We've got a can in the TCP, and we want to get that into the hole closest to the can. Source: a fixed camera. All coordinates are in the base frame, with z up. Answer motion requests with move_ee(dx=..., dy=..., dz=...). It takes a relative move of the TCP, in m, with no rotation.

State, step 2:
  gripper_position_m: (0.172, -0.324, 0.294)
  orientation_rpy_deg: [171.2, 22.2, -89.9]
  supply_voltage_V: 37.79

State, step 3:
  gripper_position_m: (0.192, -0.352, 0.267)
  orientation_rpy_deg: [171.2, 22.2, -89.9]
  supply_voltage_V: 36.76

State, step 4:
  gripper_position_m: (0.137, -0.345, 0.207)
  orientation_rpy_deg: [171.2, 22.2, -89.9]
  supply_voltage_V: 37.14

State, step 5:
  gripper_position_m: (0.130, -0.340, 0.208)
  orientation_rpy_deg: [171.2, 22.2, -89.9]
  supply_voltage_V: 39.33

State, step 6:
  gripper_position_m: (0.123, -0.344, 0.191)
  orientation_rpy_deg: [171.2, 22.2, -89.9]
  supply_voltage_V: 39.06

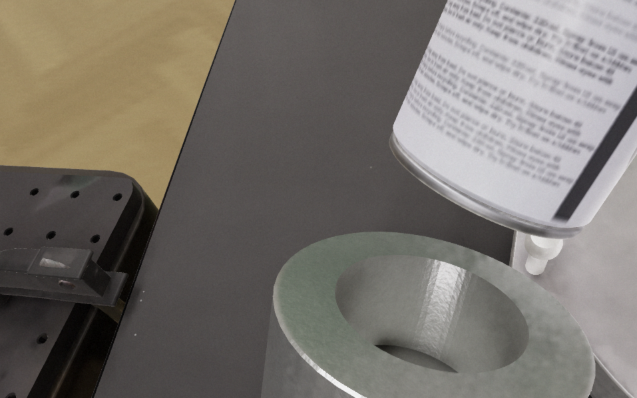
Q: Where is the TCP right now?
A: (0.123, -0.344, 0.191)
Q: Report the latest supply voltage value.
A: 39.06 V
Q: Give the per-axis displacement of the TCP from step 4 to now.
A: (-0.014, 0.001, -0.016)
